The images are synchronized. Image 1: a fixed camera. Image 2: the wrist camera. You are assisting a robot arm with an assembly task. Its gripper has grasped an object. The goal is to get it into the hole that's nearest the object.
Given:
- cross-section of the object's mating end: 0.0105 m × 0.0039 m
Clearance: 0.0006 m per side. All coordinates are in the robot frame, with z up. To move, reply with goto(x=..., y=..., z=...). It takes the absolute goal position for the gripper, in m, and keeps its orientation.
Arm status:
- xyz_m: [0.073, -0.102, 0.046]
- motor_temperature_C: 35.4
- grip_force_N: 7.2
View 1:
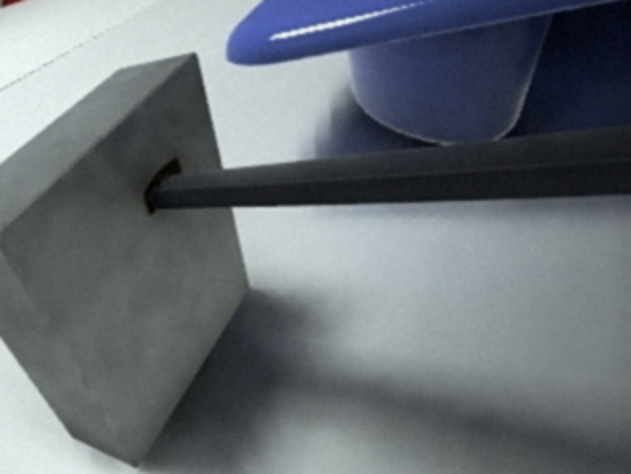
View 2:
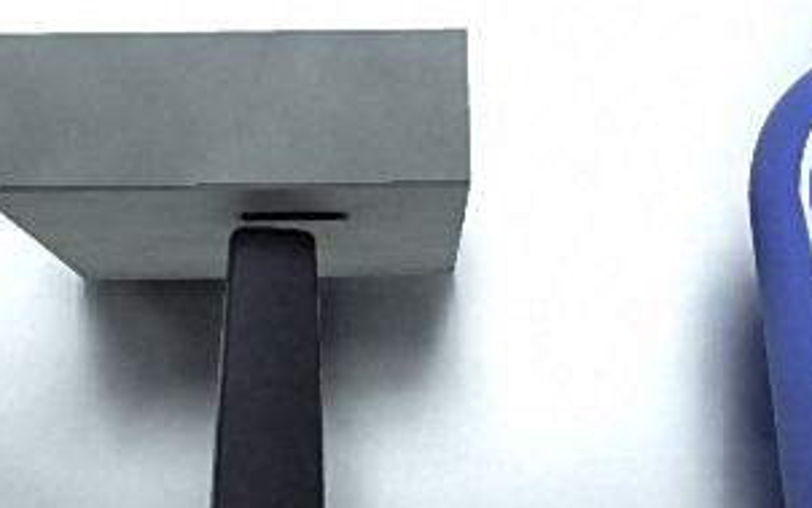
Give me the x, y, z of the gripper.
[0.073, -0.102, 0.046]
